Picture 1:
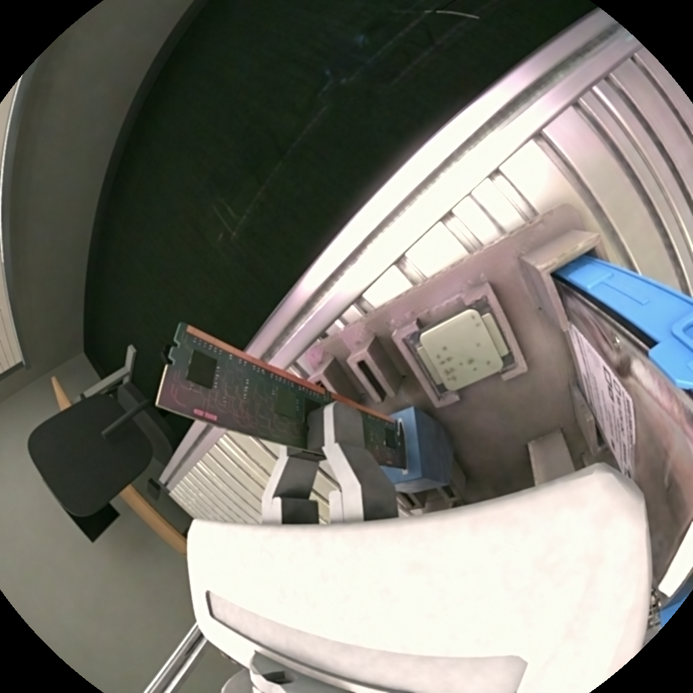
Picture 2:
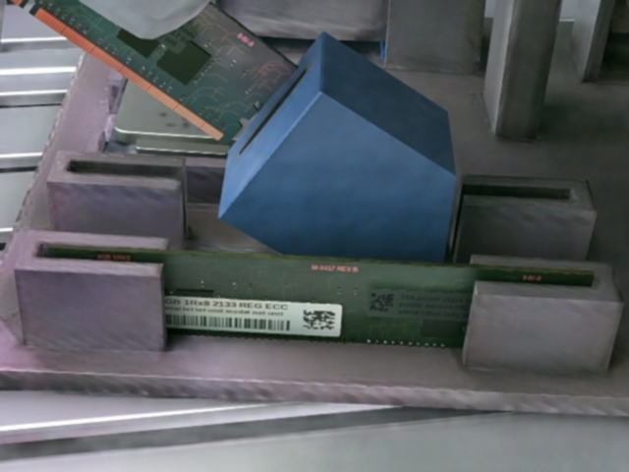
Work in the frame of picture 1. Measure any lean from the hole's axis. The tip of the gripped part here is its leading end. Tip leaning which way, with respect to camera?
Away from the camera.
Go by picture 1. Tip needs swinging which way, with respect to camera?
Toward the camera.
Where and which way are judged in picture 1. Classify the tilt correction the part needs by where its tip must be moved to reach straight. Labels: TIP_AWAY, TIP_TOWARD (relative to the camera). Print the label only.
TIP_TOWARD
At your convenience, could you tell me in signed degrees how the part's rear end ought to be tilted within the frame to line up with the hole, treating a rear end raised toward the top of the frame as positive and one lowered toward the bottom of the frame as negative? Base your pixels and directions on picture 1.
+4°
